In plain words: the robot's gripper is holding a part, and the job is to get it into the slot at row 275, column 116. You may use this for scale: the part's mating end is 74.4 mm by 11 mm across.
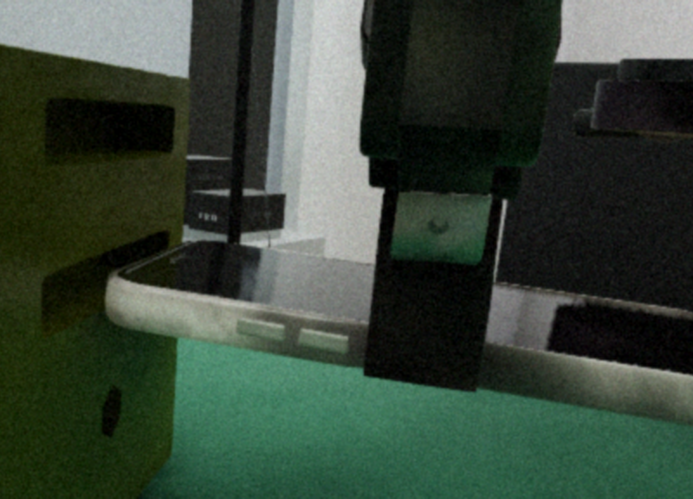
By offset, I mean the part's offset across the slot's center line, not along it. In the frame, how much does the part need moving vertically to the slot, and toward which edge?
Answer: 1.4 mm, toward the bottom edge
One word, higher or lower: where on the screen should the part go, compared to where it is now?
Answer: lower
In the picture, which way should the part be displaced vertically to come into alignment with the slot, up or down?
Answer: Down
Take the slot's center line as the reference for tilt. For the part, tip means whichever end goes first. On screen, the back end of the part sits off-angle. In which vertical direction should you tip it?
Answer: Up
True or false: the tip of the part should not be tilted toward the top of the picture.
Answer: True
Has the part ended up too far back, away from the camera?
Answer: Yes
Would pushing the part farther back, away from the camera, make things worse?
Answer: Yes
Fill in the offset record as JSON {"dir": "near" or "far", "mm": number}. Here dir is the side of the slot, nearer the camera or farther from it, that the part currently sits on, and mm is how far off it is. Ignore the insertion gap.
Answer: {"dir": "far", "mm": 15.3}
